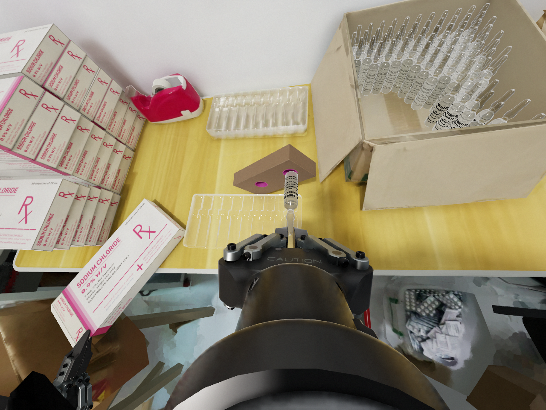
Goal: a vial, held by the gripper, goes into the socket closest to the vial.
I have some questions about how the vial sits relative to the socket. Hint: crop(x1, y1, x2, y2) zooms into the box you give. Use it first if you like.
crop(260, 140, 360, 240)
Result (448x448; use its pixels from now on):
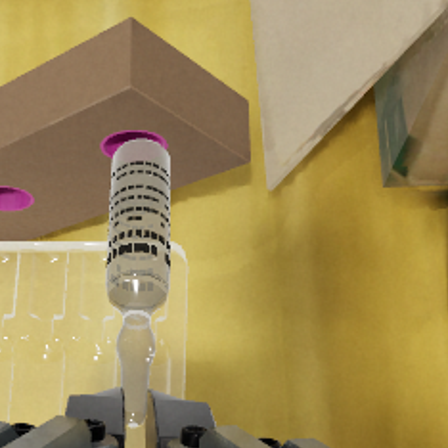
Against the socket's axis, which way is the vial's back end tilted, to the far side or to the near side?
near side
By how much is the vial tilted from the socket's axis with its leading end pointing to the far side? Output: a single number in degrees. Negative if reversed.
18
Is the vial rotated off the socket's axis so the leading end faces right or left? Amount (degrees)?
right, 1°
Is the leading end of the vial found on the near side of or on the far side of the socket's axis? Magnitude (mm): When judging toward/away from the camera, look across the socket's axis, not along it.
near side, 2 mm
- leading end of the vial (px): (141, 157)
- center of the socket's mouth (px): (133, 146)
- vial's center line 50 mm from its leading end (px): (137, 286)
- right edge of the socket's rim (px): (164, 146)
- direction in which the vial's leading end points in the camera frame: [0.08, -0.80, 0.60]
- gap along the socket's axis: 5 mm
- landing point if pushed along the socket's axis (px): (141, 143)
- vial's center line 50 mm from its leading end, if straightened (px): (140, 311)
